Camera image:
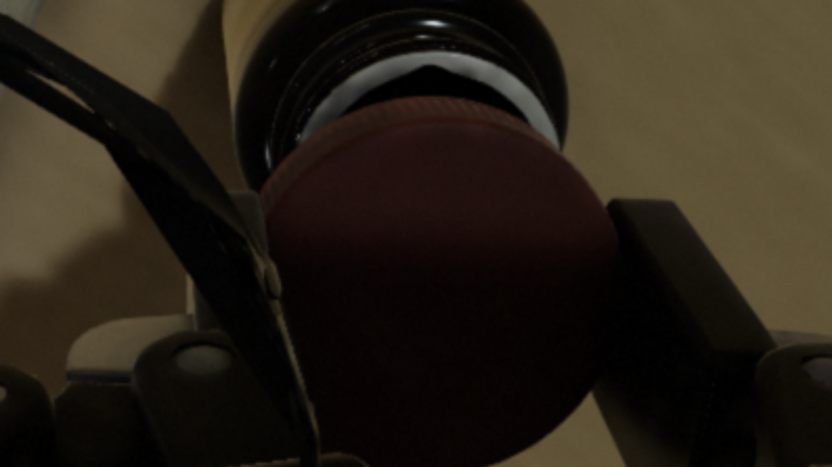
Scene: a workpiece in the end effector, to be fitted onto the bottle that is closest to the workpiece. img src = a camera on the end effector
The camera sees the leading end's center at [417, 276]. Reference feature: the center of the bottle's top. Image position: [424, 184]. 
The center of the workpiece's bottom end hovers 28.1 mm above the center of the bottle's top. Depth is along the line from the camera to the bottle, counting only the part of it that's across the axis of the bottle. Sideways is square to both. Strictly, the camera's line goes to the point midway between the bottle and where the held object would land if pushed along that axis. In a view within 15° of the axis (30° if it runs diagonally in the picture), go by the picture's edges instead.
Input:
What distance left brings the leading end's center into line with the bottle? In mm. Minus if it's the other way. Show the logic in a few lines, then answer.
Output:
Leading end at [417, 276], bottle at [424, 184]
Gap along the axis ≈ 28.1 mm
Pushed straight on, it lands at [386, 186]
Its miss has a component of 36.2 px left
Scale that way ≈ 7.93 px/mm
Offset = 36.2 / 7.93 = 4.6 mm
Answer: -4.6
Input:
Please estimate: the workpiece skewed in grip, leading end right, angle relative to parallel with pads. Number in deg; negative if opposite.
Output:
0
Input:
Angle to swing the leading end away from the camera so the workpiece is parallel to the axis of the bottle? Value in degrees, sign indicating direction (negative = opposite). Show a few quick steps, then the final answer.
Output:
If it were straight, the workpiece would be seen about 26° from end-on
It's seen about 21° from end-on
Its back end leans 26 - 21 = 5° toward the camera, so its leading end points away from the camera
Answer: -5
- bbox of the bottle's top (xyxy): [288, 54, 559, 306]
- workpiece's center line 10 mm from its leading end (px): [432, 306]
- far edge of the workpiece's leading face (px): [475, 430]
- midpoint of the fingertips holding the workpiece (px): [415, 273]
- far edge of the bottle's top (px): [466, 299]
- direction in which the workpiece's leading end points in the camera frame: [0.02, -0.36, 0.93]
